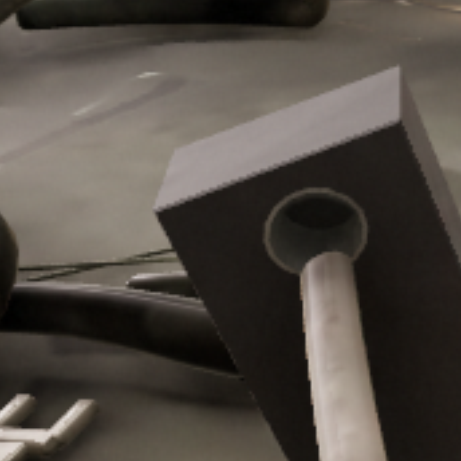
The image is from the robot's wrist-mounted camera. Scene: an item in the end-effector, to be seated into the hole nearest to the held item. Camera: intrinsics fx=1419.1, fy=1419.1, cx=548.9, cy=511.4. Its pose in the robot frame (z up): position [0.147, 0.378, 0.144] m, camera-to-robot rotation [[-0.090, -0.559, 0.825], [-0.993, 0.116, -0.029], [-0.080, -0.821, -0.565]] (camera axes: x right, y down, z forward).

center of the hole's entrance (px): (315, 233)
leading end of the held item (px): (326, 267)
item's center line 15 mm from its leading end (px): (341, 364)
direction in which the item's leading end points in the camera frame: [-0.20, -0.67, 0.72]
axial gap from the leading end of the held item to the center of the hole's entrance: 3.8 mm
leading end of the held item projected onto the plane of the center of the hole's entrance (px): (327, 251)
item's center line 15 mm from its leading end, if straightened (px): (319, 342)
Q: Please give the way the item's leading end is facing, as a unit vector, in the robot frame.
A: [0.98, 0.10, 0.16]
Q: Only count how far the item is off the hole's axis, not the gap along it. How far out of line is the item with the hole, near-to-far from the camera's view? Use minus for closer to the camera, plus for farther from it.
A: +1.6 mm
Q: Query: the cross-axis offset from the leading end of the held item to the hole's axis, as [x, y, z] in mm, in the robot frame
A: [0.0, 0.8, 1.9]
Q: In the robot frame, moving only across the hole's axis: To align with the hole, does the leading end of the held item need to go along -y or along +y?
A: +y
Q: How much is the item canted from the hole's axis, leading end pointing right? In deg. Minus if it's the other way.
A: -8
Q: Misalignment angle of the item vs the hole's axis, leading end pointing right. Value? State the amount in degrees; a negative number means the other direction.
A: -8
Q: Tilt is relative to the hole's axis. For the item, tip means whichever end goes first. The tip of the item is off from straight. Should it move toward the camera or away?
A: away
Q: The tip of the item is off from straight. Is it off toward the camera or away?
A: toward
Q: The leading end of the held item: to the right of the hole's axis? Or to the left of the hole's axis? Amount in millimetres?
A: 1.3 mm right
